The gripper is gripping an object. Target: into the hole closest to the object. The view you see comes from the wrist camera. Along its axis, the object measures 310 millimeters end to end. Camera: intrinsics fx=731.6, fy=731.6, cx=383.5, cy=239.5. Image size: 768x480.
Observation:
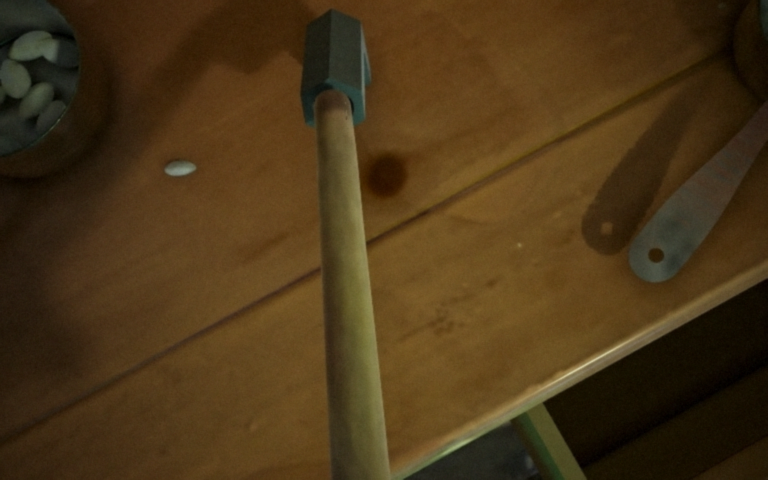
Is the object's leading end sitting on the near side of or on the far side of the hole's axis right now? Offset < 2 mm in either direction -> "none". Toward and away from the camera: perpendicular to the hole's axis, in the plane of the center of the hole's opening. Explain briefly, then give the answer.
Leading end at (331, 100), hole at (333, 108)
Gap along the axis ≈ 5.4 mm
Pushed straight in, it lands at (332, 90)
Its miss has a component of 17.4 px to the near side
Scale that way ≈ 2.64 px/mm
Offset = 17.4 / 2.64 = 6.6 mm
Answer: Near side

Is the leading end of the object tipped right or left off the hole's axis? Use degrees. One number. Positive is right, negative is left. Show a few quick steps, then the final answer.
Leading end at (331, 100)
50 mm back along its center line: (340, 212)
If it were straight, that would be at (327, 204)
The difference has a component of 12.9 px right
At about 3.75 px/mm, that's 12.9 / 3.75 = 3.4 mm
Its rear end leans asin(3.4 / 50) = 4° that way, so its leading end points left
Answer: -4

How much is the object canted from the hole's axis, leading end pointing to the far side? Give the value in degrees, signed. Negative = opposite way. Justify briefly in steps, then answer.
Leading end at (331, 100)
50 mm back along its center line: (340, 212)
If it were straight, that would be at (327, 204)
The difference has a component of 7.5 px to the far side
At about 2.8 px/mm, that's 7.5 / 2.8 = 2.7 mm
Its rear end leans asin(2.7 / 50) = 3° that way, so its leading end points to the near side
Answer: -3
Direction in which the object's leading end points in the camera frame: [-0.10, -0.73, 0.67]
